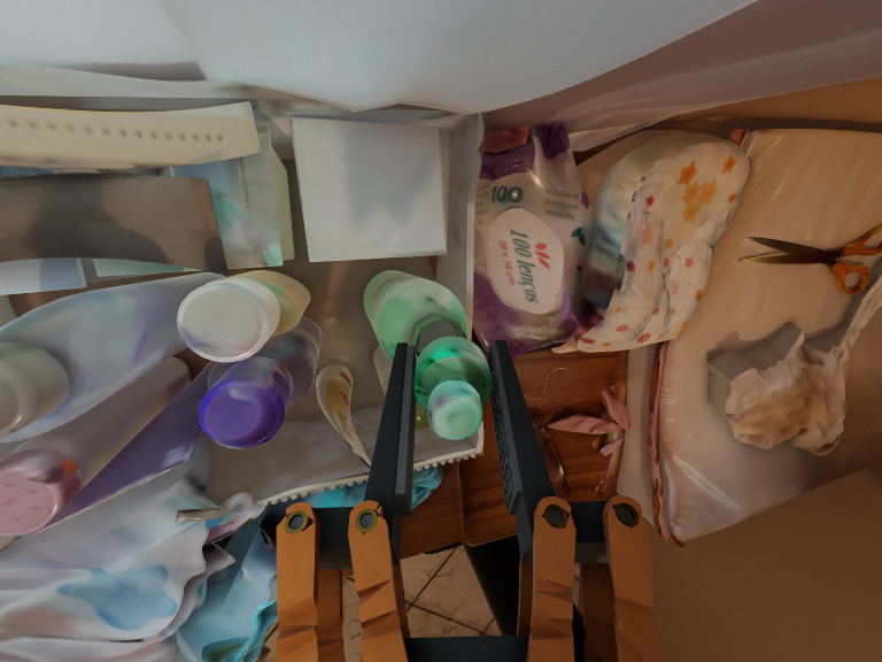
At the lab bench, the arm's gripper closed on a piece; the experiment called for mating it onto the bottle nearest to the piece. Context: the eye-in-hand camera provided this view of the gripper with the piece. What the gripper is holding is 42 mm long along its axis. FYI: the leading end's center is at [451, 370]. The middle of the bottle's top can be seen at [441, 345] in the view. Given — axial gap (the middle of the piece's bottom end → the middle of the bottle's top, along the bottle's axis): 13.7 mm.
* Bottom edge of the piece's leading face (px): [451, 403]
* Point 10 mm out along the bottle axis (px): [448, 350]
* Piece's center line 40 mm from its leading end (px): [455, 415]
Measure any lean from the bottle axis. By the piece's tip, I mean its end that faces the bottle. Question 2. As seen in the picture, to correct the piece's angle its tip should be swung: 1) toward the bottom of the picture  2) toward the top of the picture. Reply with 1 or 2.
1
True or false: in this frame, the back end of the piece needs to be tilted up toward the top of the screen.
True
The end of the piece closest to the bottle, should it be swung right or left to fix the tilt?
It should be swung left.
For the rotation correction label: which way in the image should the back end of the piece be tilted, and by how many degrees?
Right, 17°
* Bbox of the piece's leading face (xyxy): [415, 336, 488, 403]
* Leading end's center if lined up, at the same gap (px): [450, 352]
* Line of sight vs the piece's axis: 23°
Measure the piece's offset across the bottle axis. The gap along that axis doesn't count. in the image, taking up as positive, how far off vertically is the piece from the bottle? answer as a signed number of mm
-8.6 mm
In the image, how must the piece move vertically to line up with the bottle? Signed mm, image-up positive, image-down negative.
+8.6 mm
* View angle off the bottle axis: 23°
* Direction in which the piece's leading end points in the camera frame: [0.00, -0.29, 0.96]
